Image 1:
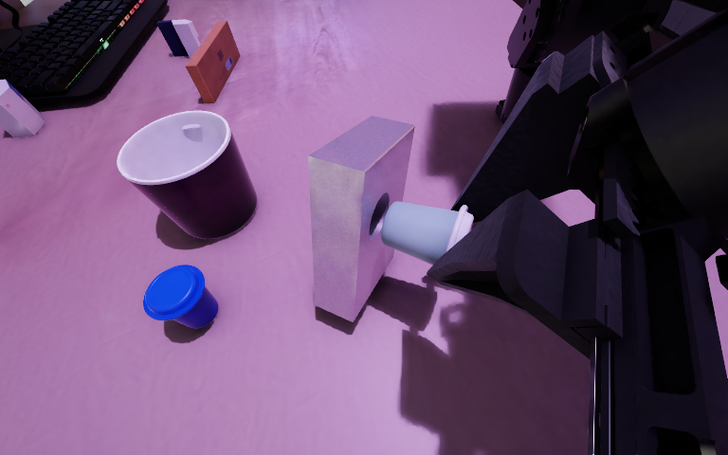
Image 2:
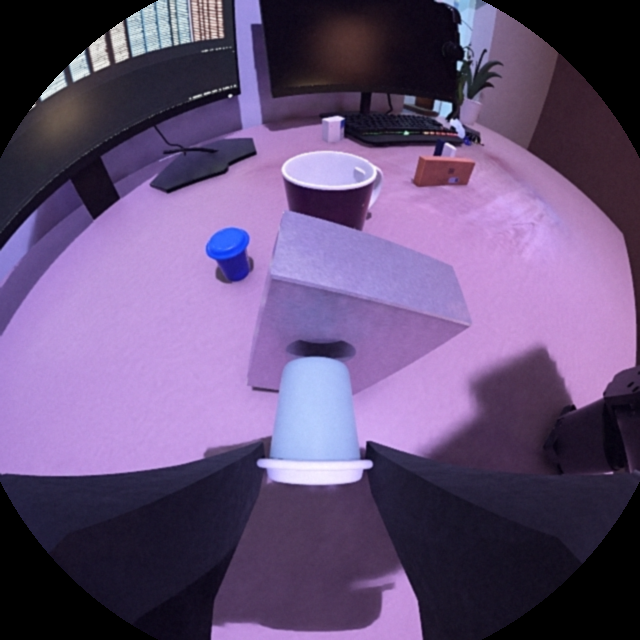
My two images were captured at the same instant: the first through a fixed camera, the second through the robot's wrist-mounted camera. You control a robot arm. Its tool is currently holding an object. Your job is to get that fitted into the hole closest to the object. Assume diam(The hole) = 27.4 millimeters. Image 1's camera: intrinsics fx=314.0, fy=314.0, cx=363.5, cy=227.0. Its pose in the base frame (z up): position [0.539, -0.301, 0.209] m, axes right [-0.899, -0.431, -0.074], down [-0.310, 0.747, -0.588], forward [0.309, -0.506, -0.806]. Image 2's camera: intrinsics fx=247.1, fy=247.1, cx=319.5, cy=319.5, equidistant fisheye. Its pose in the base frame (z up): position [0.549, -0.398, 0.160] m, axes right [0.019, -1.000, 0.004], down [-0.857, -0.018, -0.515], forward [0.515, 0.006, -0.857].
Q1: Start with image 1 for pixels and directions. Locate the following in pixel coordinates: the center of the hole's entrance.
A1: x=379, y=216
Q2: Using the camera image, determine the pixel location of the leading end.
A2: x=388, y=222
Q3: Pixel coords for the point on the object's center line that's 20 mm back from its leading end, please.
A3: x=424, y=232
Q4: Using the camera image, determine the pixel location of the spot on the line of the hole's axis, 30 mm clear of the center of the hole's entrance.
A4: x=431, y=233
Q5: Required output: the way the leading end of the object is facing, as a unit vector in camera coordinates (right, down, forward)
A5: [-0.90, -0.28, 0.33]
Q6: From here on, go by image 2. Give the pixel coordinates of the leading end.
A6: x=315, y=368
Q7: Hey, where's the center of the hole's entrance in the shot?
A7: x=320, y=353
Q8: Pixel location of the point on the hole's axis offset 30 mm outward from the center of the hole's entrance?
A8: x=319, y=431
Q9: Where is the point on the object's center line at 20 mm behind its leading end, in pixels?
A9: x=315, y=420
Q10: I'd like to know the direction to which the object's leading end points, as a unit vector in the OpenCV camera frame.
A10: [0.00, -0.84, 0.55]
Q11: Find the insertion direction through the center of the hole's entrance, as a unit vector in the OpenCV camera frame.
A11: [0.02, -0.86, 0.51]
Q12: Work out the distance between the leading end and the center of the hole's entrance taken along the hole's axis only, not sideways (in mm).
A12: 6
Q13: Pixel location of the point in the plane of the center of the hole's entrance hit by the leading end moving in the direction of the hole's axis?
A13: x=316, y=353
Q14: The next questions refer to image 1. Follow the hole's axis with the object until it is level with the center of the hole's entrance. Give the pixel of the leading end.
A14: x=378, y=219
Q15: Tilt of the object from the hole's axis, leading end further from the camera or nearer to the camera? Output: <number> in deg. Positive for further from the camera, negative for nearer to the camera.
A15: 1
